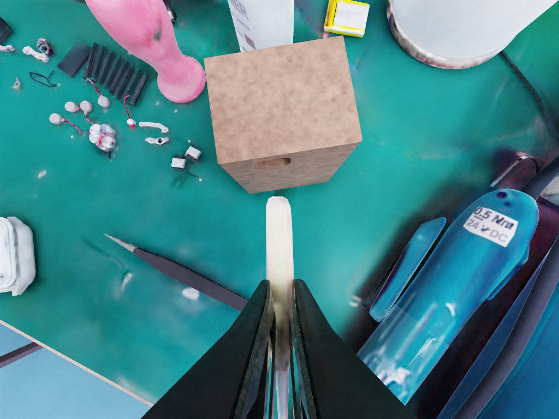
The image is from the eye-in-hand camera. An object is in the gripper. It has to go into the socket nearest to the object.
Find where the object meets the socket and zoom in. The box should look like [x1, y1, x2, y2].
[170, 120, 350, 300]
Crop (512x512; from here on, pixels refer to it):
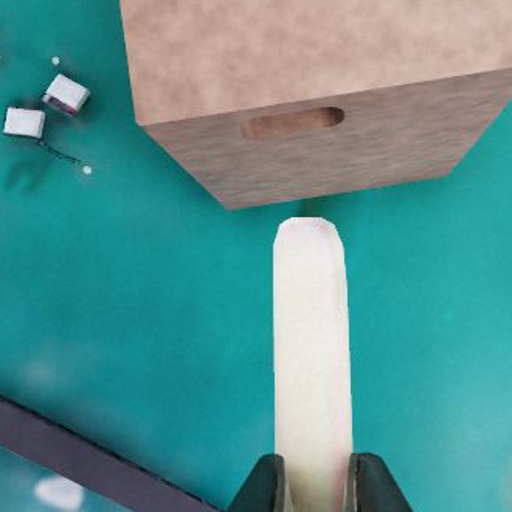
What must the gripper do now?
Swing the object's back end 8° right, pivoting on its leading end. Then guide it straight in.
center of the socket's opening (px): (291,123)
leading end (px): (306,217)
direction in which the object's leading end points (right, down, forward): [-0.02, -1.00, 0.07]
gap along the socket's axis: 14 mm
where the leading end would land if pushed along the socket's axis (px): (292,124)
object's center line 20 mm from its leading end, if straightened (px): (328,358)
